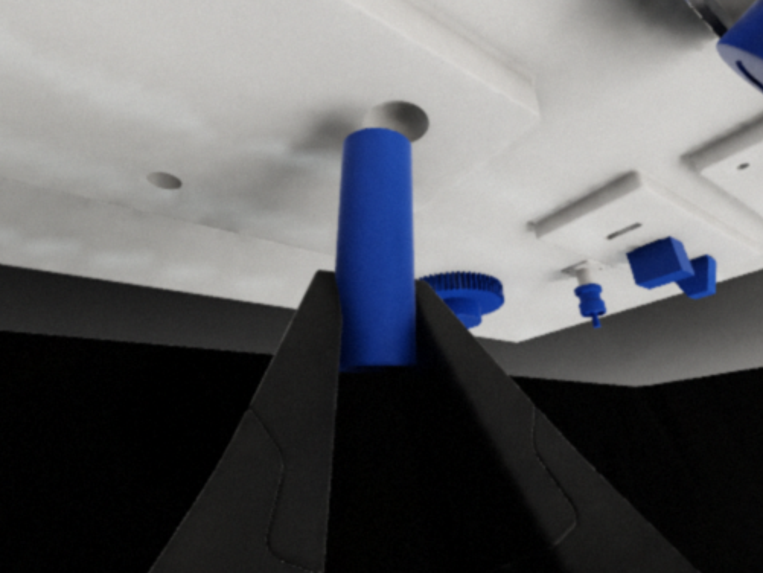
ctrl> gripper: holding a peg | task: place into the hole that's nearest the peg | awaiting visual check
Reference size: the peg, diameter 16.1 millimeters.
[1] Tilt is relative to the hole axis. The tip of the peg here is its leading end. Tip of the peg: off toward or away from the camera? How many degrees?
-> Toward, 5°

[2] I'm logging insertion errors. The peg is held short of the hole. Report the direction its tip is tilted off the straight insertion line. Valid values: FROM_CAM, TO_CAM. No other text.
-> TO_CAM

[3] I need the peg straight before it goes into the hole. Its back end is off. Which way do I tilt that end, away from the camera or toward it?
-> Toward the camera.

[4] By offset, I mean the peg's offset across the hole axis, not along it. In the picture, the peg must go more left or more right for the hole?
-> More right

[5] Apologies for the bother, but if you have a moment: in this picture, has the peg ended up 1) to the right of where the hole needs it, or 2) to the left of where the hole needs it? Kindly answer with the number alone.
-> 2

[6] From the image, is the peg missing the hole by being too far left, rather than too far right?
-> Yes

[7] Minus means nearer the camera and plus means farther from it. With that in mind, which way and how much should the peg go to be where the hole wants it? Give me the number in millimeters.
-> +5.9 mm
